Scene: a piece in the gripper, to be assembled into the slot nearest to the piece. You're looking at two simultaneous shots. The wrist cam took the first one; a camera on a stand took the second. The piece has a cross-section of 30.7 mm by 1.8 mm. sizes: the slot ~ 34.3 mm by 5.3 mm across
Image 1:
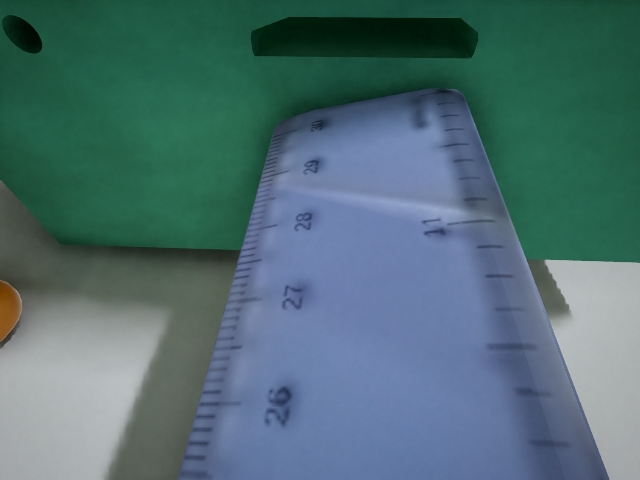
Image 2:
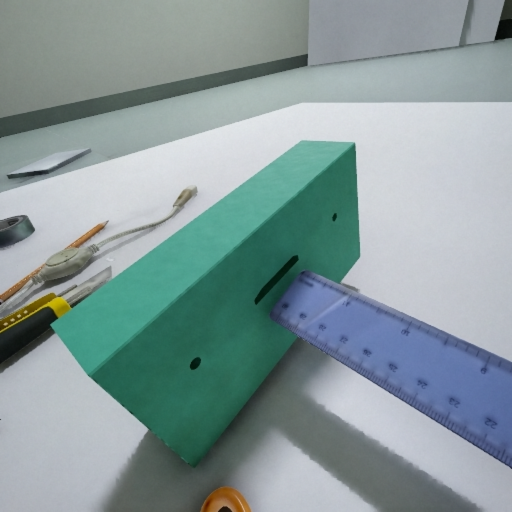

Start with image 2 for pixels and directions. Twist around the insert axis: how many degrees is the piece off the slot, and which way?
14°, counterclockwise
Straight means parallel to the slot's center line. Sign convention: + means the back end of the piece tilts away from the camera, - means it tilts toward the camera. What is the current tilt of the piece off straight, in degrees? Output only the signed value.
+3
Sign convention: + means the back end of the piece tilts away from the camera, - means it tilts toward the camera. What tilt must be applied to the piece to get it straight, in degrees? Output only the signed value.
-3
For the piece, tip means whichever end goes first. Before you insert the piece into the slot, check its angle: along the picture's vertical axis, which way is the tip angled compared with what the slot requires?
Up
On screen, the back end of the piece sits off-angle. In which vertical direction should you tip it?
Up
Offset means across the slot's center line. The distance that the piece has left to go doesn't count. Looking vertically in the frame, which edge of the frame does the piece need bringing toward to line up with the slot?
The top edge
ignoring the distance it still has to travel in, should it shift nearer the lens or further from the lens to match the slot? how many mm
nearer the lens, 8 mm
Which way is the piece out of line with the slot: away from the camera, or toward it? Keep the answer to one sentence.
It is out of line away from the camera.
